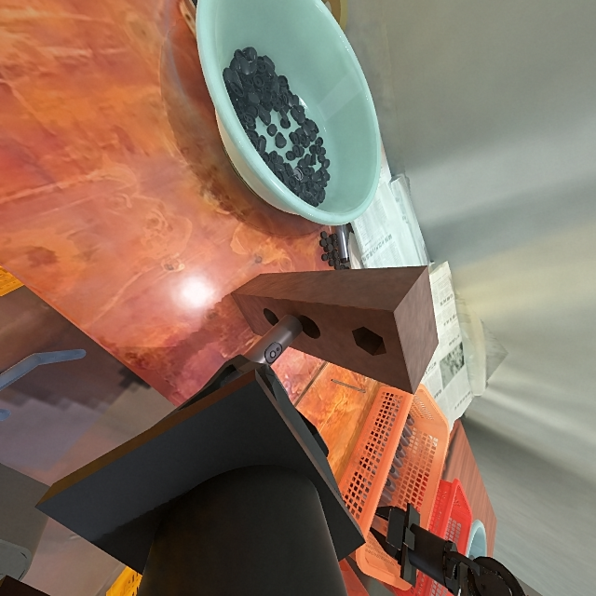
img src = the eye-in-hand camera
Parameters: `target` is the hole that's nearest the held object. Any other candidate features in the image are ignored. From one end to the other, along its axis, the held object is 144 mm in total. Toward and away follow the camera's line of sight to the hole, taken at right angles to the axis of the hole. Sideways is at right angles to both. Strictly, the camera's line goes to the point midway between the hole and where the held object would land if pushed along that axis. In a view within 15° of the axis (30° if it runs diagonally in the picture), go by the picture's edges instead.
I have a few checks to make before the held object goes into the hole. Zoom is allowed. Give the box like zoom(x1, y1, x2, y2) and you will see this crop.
zoom(230, 260, 340, 370)
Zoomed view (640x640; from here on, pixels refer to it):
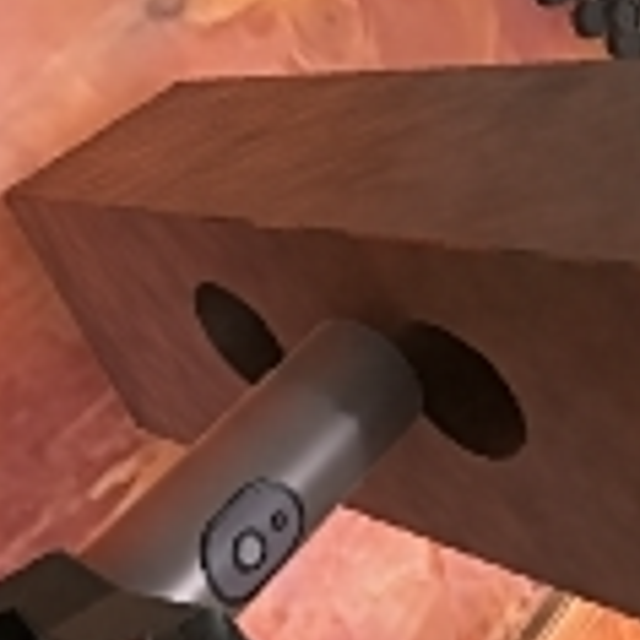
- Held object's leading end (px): x=367, y=373
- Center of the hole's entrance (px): x=456, y=391
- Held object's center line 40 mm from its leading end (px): x=205, y=538
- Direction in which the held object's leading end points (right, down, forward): [0.58, -0.53, 0.62]
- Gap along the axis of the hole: 4.8 mm
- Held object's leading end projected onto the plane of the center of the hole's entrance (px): x=386, y=356
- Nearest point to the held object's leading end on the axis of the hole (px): x=437, y=410
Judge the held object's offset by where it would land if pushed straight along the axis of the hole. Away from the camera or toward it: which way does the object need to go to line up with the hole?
toward
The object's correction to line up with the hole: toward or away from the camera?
Toward
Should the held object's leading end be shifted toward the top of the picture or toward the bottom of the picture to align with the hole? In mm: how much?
Down, 12.1 mm
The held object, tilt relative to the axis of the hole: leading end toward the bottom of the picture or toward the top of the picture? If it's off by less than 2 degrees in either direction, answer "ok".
Up
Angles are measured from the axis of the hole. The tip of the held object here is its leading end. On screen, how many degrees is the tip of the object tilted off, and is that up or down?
3°, up
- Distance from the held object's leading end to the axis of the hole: 15.5 mm
